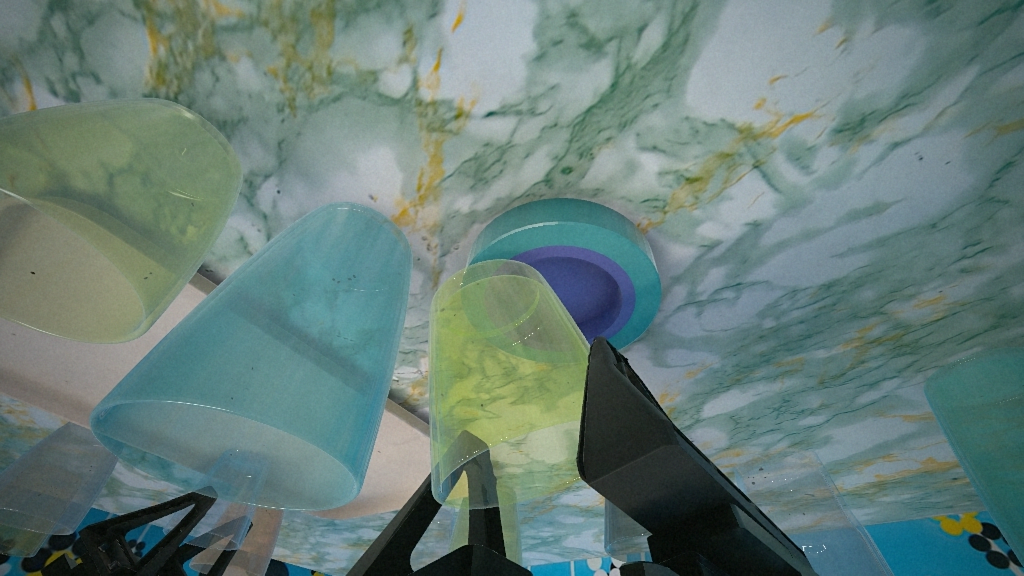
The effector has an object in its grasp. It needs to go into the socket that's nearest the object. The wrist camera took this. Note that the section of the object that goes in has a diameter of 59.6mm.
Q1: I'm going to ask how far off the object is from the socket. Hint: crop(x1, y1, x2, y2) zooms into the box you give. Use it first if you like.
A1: crop(170, 76, 670, 576)
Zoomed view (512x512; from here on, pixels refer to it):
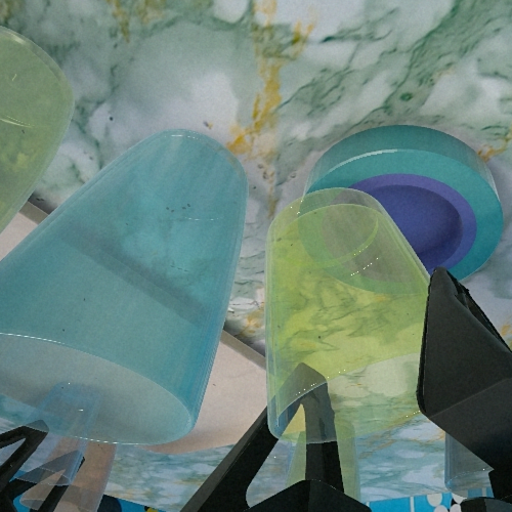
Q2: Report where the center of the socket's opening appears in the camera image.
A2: (397,234)
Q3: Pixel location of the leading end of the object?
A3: (326,229)
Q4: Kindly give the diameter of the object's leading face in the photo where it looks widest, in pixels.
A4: 119 px
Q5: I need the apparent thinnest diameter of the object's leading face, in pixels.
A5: 75 px
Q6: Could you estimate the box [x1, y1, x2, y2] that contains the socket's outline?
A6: [334, 184, 463, 275]
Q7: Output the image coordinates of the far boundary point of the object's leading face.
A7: (325,264)
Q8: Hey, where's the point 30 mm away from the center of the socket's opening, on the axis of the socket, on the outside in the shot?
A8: (398,283)
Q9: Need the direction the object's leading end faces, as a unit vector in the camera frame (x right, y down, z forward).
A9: [-0.27, -0.72, 0.64]
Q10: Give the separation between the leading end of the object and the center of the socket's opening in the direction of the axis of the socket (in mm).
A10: 9.3 mm
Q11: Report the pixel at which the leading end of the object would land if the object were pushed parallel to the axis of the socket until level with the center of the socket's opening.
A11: (328,215)
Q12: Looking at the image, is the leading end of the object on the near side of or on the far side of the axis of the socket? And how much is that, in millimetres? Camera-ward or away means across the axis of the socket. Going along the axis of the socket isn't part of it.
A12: Near side, 9.2 mm
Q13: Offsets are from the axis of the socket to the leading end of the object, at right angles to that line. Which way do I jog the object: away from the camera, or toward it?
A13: away
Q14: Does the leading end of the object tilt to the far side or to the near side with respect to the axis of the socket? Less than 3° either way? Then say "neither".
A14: Near side
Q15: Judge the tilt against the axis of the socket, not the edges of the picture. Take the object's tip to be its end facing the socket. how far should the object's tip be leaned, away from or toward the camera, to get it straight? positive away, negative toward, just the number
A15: +5°
